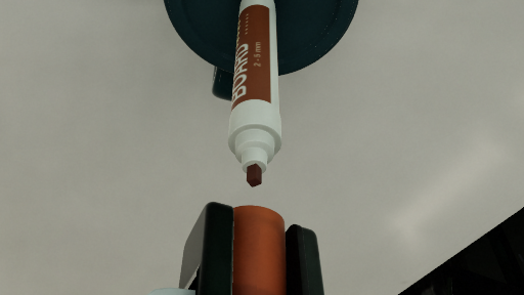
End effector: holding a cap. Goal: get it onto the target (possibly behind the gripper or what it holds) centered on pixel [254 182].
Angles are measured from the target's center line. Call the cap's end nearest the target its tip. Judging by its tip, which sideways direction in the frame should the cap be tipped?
Left
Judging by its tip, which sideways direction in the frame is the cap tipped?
Right
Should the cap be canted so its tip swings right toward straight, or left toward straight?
Left
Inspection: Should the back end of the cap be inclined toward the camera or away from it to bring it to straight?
The back end should be inclined 5° toward the camera.
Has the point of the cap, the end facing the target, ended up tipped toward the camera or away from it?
Toward the camera
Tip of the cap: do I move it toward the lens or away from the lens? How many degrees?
Away from the lens, 5°
